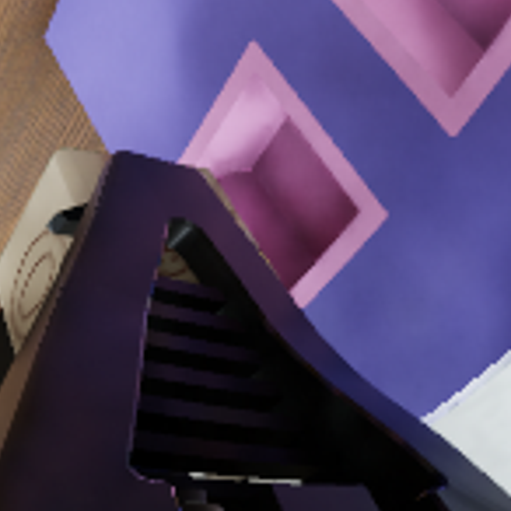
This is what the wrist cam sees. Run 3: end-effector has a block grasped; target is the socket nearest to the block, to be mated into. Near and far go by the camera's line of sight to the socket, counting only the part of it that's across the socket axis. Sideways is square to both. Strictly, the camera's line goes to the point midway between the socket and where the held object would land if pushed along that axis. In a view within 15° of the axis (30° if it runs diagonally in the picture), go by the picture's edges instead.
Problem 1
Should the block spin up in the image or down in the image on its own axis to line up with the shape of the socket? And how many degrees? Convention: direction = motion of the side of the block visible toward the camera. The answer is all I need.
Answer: Down, 11 deg
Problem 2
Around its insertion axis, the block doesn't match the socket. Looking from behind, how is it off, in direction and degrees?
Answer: Counter-clockwise by 11°
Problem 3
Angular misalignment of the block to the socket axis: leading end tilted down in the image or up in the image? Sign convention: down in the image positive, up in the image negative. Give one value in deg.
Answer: 16
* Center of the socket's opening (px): (262, 197)
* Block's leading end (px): (208, 293)
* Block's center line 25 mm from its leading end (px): (72, 286)
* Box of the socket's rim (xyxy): [183, 70, 360, 316]
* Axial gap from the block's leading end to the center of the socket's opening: 15.2 mm
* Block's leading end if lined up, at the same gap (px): (194, 215)
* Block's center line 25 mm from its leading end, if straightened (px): (75, 331)
